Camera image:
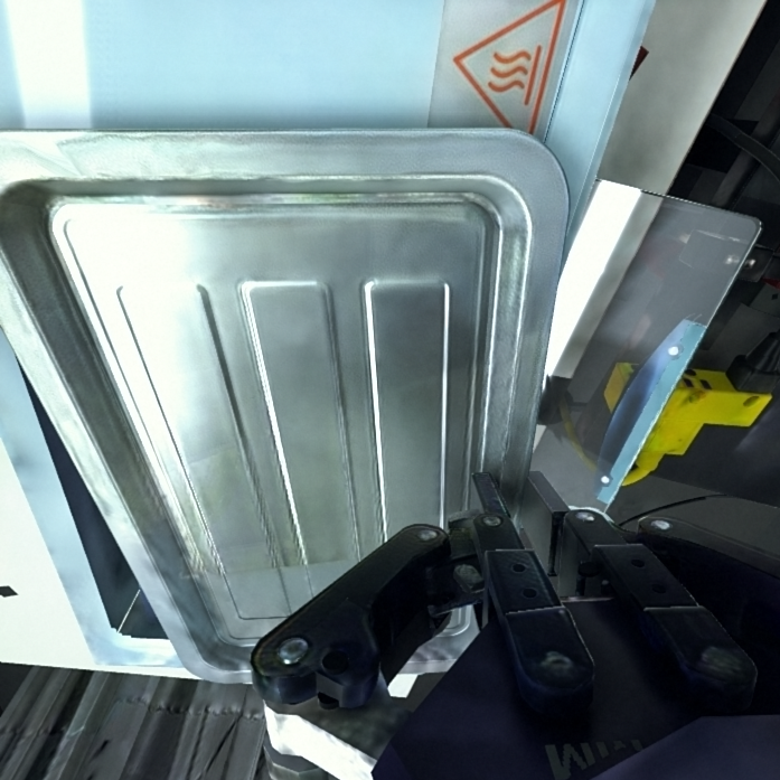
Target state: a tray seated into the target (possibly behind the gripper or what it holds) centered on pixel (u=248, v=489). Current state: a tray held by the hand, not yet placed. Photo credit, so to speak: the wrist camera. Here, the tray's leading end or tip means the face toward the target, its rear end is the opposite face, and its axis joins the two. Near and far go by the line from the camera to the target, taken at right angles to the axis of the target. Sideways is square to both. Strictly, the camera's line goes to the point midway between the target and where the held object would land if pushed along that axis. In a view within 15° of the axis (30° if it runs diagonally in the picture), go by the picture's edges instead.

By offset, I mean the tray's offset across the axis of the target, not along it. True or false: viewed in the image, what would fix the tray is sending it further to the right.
False
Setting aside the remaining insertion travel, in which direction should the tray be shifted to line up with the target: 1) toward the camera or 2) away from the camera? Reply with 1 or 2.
2
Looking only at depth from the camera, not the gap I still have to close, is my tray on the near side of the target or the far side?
It's on the near side.
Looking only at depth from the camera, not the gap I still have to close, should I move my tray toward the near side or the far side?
Toward the far side.
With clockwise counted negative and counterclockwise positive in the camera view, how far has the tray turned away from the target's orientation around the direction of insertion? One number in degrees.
+10°
